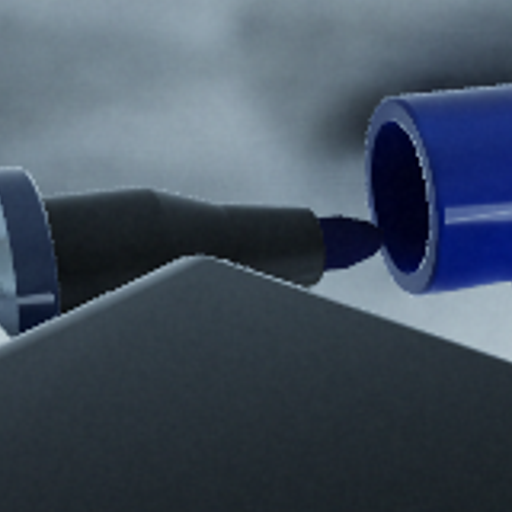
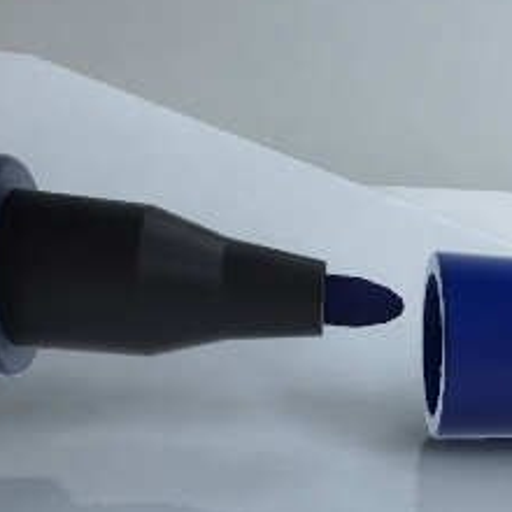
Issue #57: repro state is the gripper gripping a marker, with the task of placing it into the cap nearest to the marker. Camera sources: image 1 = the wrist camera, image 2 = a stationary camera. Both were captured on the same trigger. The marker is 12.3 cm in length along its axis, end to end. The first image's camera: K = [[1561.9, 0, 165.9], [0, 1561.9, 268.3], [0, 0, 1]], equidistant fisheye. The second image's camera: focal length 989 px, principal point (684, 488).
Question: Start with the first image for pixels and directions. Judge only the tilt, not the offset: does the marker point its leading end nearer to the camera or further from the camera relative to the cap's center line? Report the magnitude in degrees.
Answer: Further, 4.9°
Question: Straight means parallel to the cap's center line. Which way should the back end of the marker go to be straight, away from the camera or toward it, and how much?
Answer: Away from the camera, 4.9 degrees.
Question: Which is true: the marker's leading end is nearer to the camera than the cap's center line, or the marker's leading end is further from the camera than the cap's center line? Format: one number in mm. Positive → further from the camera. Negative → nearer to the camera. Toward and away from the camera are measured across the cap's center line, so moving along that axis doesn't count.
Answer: -1.9
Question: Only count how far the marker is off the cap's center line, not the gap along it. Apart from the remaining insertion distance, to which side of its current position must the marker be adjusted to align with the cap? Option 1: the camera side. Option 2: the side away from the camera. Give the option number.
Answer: 2
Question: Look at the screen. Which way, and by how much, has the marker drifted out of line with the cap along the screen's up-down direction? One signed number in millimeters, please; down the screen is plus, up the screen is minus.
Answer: +3.2 mm
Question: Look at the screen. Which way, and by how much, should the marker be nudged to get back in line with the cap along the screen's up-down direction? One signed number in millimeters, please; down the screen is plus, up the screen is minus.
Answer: -3.2 mm
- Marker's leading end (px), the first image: (383, 237)
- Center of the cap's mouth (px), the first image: (399, 197)
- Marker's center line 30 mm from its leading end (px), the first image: (44, 277)
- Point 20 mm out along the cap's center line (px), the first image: (179, 227)
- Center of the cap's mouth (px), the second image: (432, 345)
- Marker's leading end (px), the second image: (404, 307)
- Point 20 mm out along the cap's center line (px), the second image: (200, 337)
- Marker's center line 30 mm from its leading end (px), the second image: (31, 270)
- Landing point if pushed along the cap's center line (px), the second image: (434, 308)
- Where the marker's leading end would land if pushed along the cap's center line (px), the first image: (412, 233)
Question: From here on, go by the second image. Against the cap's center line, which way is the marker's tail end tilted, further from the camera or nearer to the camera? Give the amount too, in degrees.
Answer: Further, 4.0°
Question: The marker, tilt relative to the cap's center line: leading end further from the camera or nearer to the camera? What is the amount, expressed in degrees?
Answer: Nearer, 4.0°
